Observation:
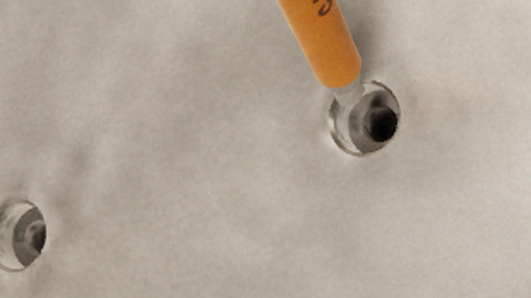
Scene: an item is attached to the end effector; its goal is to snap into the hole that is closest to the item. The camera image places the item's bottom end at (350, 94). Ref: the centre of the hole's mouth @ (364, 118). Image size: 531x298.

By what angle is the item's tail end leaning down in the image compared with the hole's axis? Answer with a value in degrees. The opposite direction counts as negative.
-18
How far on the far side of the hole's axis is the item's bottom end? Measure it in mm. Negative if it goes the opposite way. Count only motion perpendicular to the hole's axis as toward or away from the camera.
2.3
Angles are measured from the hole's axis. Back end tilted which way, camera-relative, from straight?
Toward the camera.
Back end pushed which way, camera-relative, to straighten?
Away from the camera.
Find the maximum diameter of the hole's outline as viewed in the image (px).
71 px
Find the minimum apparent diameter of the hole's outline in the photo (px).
64 px
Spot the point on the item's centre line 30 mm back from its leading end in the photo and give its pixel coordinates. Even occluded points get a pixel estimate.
(313, 12)
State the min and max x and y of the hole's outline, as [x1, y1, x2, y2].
[331, 83, 397, 153]
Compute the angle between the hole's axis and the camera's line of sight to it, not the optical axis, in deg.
25°
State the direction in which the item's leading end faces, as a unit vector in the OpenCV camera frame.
[0.09, 0.41, 0.91]
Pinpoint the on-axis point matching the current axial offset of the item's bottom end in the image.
(356, 115)
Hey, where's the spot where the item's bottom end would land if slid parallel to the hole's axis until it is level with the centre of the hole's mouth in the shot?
(358, 97)
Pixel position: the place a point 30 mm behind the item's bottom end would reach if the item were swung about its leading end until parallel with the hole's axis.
(264, 61)
